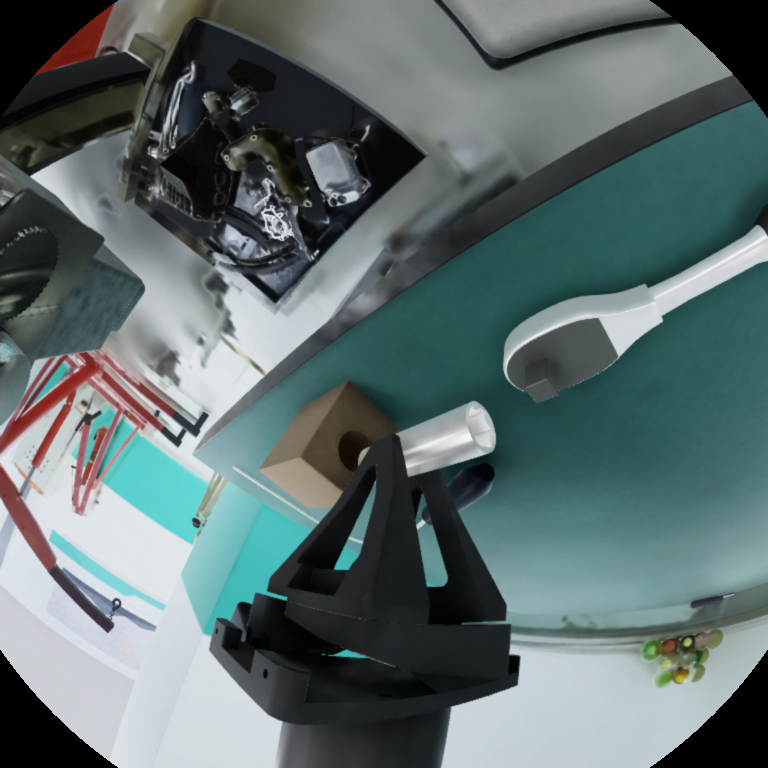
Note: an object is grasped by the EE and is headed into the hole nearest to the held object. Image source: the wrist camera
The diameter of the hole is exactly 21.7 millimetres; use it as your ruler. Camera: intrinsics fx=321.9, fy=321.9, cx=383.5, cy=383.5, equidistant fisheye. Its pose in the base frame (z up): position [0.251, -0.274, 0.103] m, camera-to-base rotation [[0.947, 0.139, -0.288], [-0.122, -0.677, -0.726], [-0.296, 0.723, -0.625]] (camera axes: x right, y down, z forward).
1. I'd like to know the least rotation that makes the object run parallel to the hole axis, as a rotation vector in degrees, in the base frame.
[3, -3, -1]

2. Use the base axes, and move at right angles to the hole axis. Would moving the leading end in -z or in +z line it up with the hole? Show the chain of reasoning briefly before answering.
Move down in the image ≈ -8.5 mm, along [0.43, -0.52, 0.74]
Move away from the camera ≈ -3.7 mm, along [0.47, -0.57, -0.68]
z: -8.5 × 0.74 + -3.7 × -0.68 = -3.8 mm
Final answer: -z

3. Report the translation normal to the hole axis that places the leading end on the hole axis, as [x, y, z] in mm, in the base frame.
[-5.4, 6.5, -3.8]

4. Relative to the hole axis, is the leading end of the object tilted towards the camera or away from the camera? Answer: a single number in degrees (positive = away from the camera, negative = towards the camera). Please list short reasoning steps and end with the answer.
Leading end at [371, 465]
50 mm back along its center line: [452, 437]
If it were straight, that would be at [451, 445]
The difference has a component of 2.9 px away from the camera
At about 1.48 px/mm, that's 2.9 / 1.48 = 2.0 mm
Its back end leans asin(2.0 / 50) = 2° that way, so its leading end points towards the camera
Final answer: -2

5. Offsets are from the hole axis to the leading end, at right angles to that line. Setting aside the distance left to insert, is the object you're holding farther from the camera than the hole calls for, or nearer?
Farther

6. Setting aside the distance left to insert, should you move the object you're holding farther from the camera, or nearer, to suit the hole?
Nearer

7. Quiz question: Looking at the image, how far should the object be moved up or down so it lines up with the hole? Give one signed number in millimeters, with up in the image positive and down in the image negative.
+8.5 mm

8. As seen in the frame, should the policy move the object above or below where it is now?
Above

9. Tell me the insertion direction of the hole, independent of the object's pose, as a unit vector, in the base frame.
[-0.77, -0.64, 0.00]

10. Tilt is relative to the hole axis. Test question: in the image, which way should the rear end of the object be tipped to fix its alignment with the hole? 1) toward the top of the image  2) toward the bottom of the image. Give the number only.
2

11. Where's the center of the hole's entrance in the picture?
[356, 451]

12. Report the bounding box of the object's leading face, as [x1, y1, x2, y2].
[356, 448, 384, 483]

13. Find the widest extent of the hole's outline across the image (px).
43

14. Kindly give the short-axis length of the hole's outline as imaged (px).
34

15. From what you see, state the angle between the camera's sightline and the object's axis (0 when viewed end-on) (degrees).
42

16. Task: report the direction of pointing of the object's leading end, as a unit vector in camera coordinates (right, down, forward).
[-0.66, 0.38, 0.64]

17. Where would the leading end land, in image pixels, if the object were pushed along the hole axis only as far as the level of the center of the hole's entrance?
[366, 466]
